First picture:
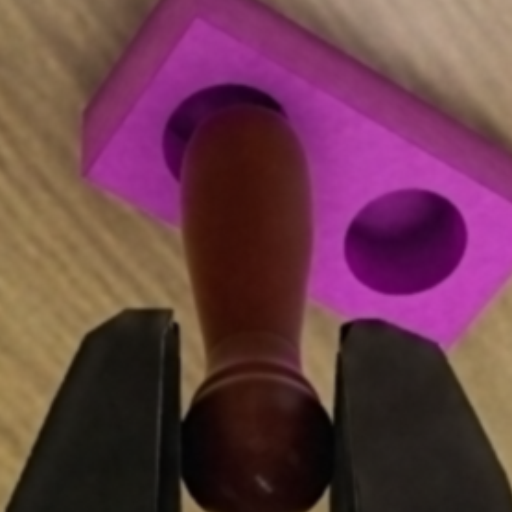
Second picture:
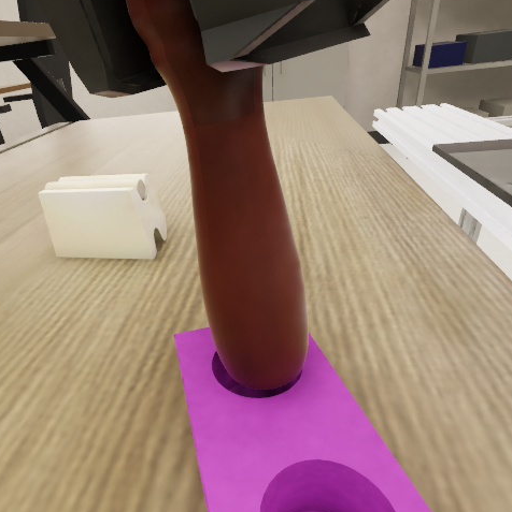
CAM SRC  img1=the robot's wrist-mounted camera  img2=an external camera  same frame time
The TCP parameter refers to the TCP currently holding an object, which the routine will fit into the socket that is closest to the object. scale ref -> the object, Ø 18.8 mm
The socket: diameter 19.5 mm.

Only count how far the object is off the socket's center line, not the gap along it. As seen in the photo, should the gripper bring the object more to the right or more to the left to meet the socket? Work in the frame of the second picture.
It should bring it more to the left.
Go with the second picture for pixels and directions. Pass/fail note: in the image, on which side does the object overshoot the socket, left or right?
Right
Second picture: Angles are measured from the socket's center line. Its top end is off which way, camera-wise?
Toward the camera.
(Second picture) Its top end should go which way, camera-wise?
Away from the camera.
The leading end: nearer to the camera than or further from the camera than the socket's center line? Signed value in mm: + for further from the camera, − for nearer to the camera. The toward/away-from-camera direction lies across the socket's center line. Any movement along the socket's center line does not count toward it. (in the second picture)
-1.5
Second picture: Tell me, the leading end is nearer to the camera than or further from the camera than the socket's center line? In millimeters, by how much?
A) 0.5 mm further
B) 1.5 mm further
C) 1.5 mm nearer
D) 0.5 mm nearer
C
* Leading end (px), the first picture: (244, 149)
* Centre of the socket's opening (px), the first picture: (228, 143)
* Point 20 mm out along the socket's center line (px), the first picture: (238, 211)
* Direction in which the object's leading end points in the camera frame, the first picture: [-0.05, -0.57, 0.82]
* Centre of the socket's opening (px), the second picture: (256, 362)
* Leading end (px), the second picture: (264, 359)
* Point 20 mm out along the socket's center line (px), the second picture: (252, 284)
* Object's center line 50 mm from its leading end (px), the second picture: (220, 106)
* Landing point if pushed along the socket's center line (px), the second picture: (264, 366)
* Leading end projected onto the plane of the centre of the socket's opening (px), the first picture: (243, 143)
